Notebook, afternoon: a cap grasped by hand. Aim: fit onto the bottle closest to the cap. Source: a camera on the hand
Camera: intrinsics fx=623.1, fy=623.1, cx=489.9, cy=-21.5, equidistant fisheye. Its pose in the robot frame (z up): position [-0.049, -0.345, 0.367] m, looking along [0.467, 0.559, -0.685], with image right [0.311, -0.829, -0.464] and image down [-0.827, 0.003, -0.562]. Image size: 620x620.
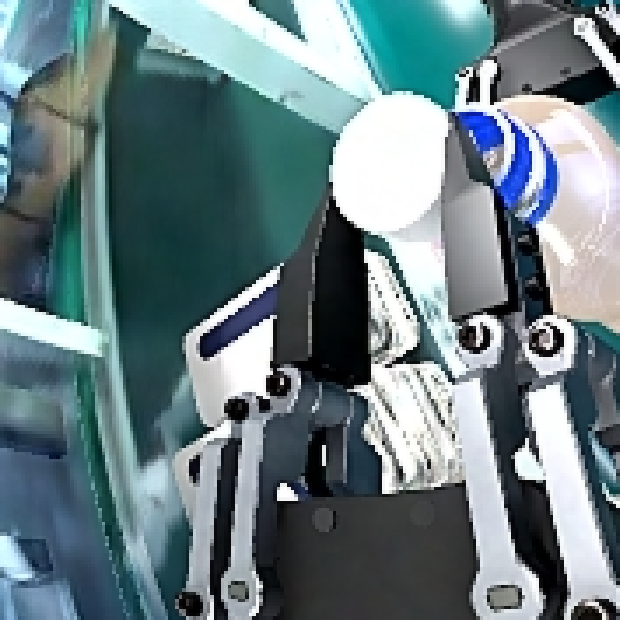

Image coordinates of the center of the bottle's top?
(461, 154)
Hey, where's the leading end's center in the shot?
(419, 175)
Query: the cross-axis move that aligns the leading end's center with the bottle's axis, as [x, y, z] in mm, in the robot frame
[8.5, -8.9, 0.0]
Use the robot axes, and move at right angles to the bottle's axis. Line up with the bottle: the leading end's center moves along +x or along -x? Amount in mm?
+x, 8.5 mm
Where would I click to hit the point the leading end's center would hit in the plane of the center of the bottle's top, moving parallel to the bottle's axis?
(423, 178)
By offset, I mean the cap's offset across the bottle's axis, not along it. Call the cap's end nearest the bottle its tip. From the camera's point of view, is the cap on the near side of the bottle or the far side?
The far side.
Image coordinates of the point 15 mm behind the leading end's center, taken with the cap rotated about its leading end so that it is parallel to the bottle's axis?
(386, 155)
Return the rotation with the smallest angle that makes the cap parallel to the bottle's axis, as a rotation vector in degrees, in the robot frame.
[-2, 4, 0]
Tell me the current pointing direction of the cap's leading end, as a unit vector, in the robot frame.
[0.06, 0.04, -1.00]
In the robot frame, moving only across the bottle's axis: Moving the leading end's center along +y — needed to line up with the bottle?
No
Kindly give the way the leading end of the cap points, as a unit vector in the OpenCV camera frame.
[0.45, 0.51, 0.73]
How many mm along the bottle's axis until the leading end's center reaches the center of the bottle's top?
2.0 mm
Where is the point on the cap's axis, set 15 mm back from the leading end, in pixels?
(386, 159)
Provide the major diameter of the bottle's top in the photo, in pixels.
113 px
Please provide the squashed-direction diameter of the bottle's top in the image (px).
91 px
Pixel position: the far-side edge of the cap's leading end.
(376, 145)
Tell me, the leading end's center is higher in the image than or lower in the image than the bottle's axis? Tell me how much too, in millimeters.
Lower, 10.7 mm
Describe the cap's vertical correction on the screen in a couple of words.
Move it up
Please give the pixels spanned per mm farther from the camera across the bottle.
3.0
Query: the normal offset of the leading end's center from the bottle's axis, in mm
12.3 mm
